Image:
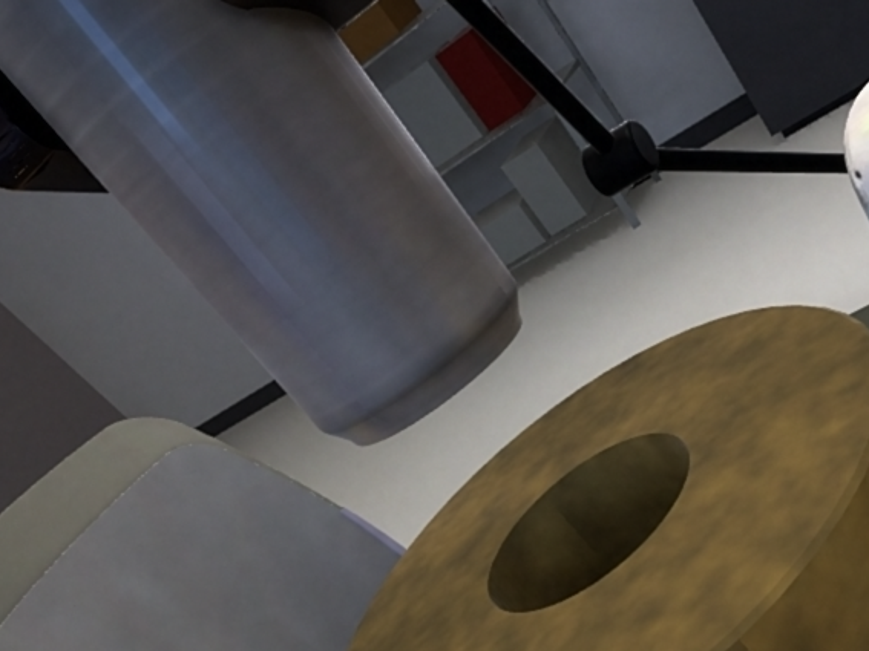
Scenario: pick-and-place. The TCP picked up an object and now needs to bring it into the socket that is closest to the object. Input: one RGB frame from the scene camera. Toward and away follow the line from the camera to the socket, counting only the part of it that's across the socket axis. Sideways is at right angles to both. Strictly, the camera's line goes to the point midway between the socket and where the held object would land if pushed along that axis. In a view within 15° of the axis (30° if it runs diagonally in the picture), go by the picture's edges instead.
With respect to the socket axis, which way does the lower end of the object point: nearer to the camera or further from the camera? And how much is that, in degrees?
Nearer, 4 deg
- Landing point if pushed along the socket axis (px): (545, 501)

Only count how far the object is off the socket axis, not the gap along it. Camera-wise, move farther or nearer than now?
Nearer

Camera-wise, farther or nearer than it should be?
Farther
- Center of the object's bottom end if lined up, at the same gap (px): (474, 388)

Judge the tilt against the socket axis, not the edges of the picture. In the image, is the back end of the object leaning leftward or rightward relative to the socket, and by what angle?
Rightward, 3°

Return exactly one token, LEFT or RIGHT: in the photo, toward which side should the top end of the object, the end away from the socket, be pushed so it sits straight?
LEFT
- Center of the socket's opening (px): (586, 518)
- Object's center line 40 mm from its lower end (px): (179, 56)

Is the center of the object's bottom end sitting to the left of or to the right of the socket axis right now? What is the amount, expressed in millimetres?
Left, 2 mm

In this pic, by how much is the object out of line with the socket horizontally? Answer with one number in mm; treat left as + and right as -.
+2 mm
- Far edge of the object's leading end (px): (427, 366)
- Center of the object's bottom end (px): (439, 380)
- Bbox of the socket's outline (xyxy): [487, 433, 689, 612]
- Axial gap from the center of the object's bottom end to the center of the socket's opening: 20 mm
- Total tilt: 5 deg
